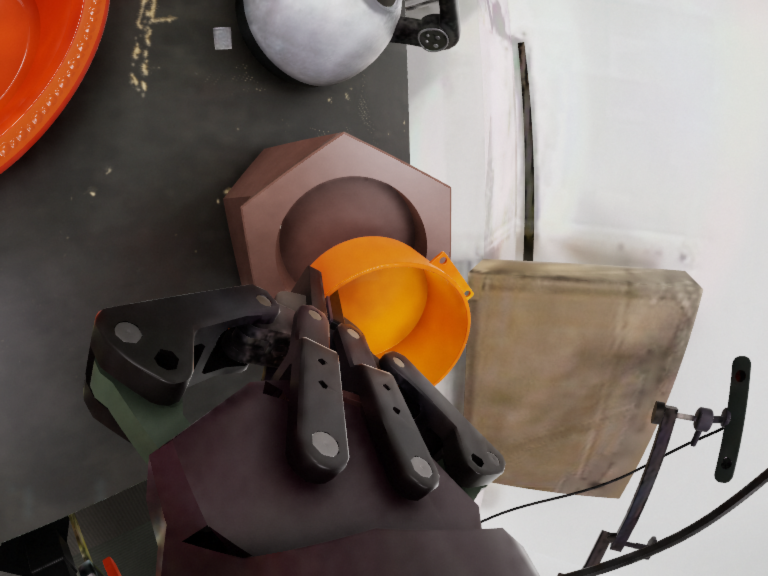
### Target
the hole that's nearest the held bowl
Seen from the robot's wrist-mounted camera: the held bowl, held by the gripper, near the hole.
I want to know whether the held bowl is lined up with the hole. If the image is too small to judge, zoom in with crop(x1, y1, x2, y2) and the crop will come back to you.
crop(200, 90, 600, 490)
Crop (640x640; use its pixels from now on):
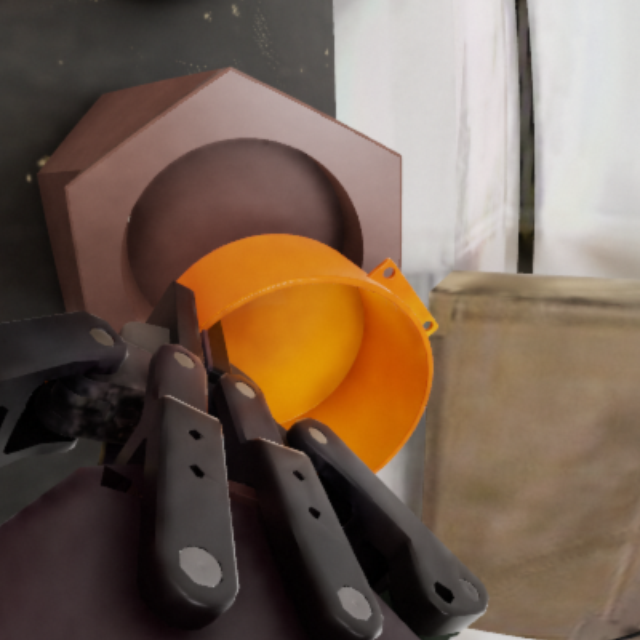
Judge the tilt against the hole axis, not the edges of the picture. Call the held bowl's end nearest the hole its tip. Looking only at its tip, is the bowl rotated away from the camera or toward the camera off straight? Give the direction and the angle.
Toward the camera, 6.8°
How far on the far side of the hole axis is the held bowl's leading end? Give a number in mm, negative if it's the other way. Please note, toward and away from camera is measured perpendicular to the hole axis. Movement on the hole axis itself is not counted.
24.0
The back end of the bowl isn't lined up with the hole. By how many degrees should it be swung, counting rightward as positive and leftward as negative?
-5.7°
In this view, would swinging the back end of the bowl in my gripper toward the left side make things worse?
No
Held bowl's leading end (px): [262, 339]
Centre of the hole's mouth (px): [244, 262]
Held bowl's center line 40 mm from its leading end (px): [298, 407]
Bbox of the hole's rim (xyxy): [121, 138, 363, 371]
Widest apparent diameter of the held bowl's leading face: 220 px
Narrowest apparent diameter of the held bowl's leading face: 183 px
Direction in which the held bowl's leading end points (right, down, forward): [-0.31, -0.46, 0.83]
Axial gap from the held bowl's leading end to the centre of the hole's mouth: 13.6 mm
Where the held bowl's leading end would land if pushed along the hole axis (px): [257, 323]
